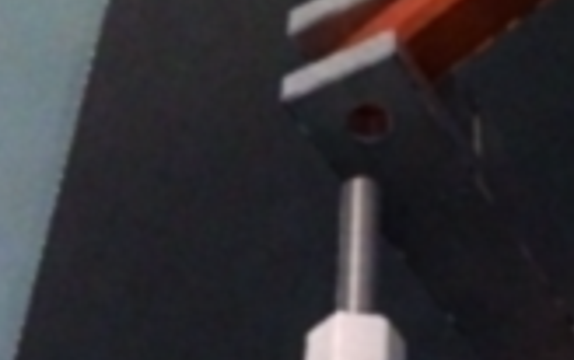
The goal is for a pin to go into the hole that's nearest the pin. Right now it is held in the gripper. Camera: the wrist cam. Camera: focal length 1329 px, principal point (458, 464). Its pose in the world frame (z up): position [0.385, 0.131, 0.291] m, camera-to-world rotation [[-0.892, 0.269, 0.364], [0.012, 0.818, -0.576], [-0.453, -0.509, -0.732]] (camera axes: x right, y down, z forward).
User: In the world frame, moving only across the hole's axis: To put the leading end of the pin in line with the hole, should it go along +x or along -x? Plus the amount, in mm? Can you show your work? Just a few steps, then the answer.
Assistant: Move right ≈ 0.7 mm, along [-0.85, 0.00, -0.53]
Move to the far side ≈ -5.3 mm, along [0.53, 0.00, -0.85]
x: 0.7 × -0.85 + -5.3 × 0.53 = -3.4 mm
So: -x, 3.4 mm
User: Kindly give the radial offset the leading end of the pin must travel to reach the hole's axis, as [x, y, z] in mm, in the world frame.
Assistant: [-3.4, 0.0, 4.1]
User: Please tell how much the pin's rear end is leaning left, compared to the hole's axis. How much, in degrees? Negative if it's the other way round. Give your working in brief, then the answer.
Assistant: Leading end at (361, 186)
30 mm back along its center line: (355, 347)
If it were straight, that would be at (355, 333)
The difference has a component of 1.1 px right
At about 7.0 px/mm, that's 1.1 / 7.0 = 0.2 mm
Its rear end leans asin(0.2 / 30) = 0° that way
So: 0
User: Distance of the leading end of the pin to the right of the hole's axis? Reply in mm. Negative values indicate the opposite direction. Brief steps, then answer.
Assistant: Leading end at (361, 186), hole at (368, 122)
Gap along the axis ≈ 8.6 mm
Pushed straight in, it lands at (363, 148)
Its miss has a component of 4.8 px left
Scale that way ≈ 6.38 px/mm
Offset = 4.8 / 6.38 = 0.8 mm
So: -0.8
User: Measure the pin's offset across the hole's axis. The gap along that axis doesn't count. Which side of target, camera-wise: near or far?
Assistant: Far.
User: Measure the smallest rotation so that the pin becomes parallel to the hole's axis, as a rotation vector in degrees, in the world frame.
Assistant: [6, 0, 3]
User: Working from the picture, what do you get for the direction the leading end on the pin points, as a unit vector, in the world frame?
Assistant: [-0.06, -0.99, 0.10]
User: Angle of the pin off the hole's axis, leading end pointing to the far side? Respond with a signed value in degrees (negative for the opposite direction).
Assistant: -7
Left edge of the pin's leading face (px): (342, 185)
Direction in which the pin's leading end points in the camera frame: [-0.01, -0.88, 0.48]
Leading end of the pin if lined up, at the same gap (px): (367, 160)
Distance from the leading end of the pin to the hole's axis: 5.3 mm
